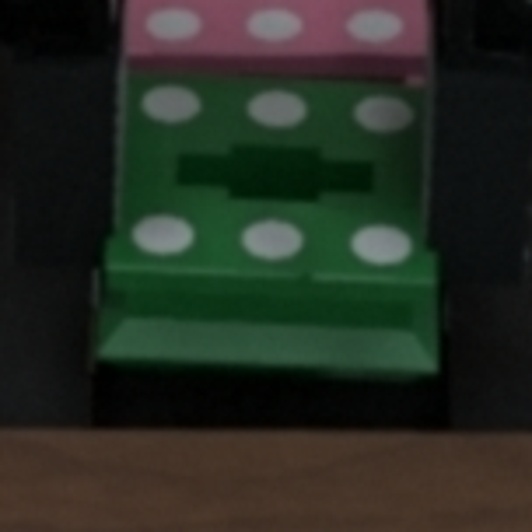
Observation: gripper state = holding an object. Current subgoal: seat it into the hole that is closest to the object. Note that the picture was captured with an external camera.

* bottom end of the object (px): [269, 285]
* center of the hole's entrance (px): [270, 334]
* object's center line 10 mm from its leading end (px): [274, 183]
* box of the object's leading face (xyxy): [105, 182, 426, 392]
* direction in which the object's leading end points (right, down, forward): [-0.04, 0.77, 0.63]
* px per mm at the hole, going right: 12.7
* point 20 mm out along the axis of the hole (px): [271, 122]
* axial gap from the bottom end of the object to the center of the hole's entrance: 4.1 mm
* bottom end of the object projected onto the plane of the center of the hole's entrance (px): [269, 327]
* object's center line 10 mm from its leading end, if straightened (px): [269, 179]
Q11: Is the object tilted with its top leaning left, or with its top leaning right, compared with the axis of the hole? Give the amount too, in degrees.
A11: right, 2°
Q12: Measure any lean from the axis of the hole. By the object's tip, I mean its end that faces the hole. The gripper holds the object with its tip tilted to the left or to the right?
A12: The tip is tilted to the left.
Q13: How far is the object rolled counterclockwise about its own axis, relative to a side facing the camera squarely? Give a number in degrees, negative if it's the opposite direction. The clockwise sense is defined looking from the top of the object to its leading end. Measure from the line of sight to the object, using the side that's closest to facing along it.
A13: 0
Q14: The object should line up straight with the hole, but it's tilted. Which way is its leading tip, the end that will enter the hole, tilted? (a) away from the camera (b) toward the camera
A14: a
